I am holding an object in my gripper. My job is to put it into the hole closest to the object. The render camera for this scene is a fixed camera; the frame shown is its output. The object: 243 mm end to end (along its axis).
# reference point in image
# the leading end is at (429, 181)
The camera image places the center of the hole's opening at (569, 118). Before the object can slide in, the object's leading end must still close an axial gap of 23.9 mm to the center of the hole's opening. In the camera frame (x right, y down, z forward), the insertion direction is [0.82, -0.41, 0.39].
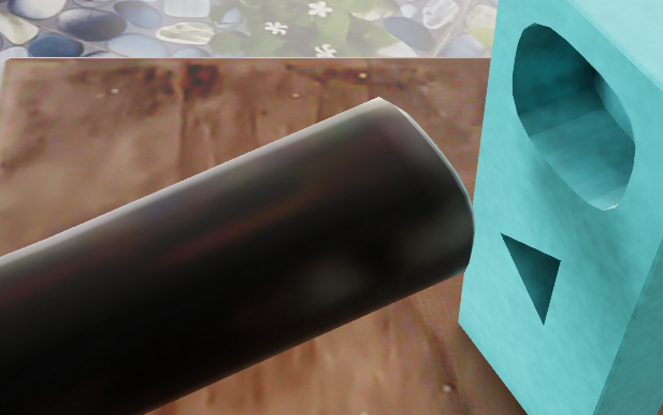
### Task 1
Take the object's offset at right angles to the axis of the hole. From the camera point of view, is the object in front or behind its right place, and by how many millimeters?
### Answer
Behind, 5.8 mm
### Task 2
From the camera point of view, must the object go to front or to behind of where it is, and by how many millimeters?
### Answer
To front, 5.8 mm
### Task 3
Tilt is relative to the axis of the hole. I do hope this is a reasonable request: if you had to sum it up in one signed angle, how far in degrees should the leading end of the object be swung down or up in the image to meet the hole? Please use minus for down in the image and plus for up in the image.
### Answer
-2°
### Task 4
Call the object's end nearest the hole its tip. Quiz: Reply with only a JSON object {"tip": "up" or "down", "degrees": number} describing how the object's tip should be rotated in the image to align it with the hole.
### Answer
{"tip": "down", "degrees": 2}
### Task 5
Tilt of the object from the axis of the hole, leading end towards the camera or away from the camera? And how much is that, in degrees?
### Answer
1° towards
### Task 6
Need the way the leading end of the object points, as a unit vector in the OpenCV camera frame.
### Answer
[0.82, -0.44, 0.37]
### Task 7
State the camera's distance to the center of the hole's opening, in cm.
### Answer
14.7 cm
